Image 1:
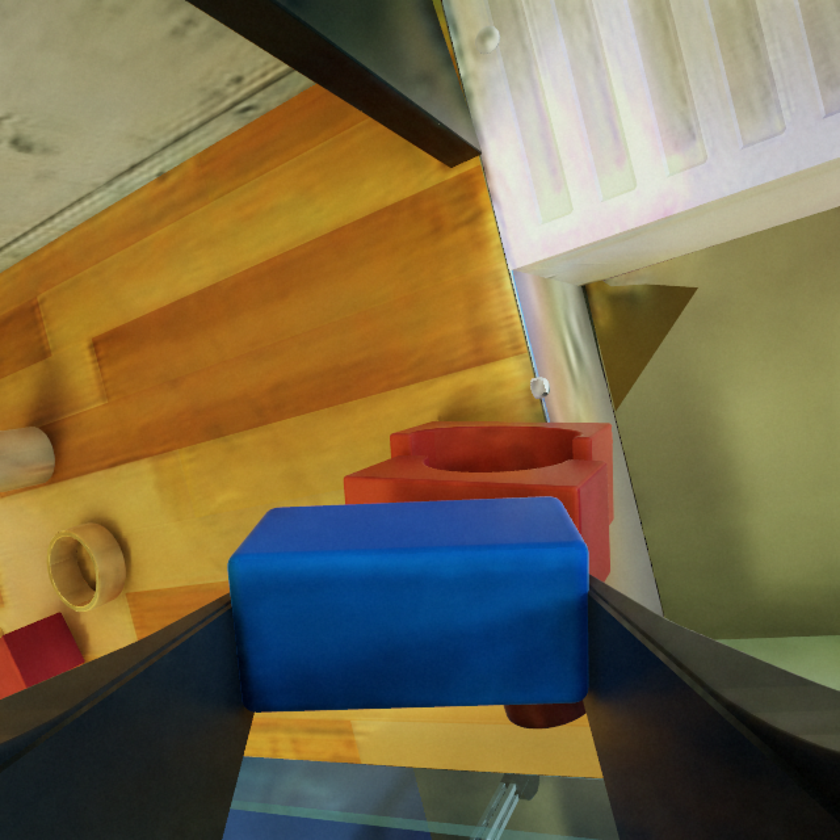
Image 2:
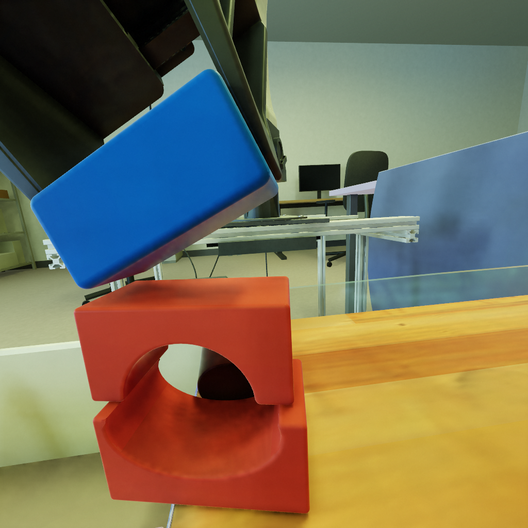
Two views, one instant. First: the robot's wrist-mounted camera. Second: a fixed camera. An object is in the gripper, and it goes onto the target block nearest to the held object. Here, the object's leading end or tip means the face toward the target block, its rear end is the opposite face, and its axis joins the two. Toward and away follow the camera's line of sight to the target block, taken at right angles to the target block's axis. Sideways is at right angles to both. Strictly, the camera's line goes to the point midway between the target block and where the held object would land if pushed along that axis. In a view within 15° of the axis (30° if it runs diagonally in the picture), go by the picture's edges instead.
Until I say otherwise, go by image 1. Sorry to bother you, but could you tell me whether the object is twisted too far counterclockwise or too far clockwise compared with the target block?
Clockwise

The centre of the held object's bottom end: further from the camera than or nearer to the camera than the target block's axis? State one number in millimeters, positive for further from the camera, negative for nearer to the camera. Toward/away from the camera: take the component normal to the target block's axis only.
0.4

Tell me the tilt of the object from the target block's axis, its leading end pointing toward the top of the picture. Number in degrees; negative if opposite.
18

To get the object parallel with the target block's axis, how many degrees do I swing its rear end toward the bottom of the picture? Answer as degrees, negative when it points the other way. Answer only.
-18

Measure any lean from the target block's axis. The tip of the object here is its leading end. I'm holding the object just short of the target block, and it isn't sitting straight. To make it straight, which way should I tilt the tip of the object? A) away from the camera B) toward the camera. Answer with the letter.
B

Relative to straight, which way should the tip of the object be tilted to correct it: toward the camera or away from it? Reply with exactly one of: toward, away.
toward

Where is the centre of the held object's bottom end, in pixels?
x=416, y=565

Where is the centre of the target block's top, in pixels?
x=451, y=543

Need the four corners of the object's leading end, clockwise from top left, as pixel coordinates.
x=268, y=505, x=558, y=493, x=559, y=623, x=281, y=632

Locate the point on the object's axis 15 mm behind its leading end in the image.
x=413, y=597

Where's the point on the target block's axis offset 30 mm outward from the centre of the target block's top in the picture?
x=386, y=590

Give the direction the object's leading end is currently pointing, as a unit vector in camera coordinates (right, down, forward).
[0.02, -0.18, 0.98]

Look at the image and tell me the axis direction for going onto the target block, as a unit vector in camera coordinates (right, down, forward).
[0.46, -0.13, 0.88]

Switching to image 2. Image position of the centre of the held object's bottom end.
x=191, y=238

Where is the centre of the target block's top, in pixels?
x=195, y=289

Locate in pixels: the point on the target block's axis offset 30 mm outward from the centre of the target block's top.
x=184, y=192

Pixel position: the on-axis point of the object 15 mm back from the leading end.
x=166, y=194

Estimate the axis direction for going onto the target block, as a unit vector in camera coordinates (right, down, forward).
[0.05, 0.98, 0.21]

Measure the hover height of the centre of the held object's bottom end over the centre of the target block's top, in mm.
16.5

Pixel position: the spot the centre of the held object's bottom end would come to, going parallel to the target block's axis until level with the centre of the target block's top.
x=197, y=289

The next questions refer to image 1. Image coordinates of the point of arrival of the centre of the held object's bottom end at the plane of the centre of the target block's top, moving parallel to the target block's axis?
x=448, y=541

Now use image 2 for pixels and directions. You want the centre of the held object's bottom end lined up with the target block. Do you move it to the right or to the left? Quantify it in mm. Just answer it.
0.6 mm left
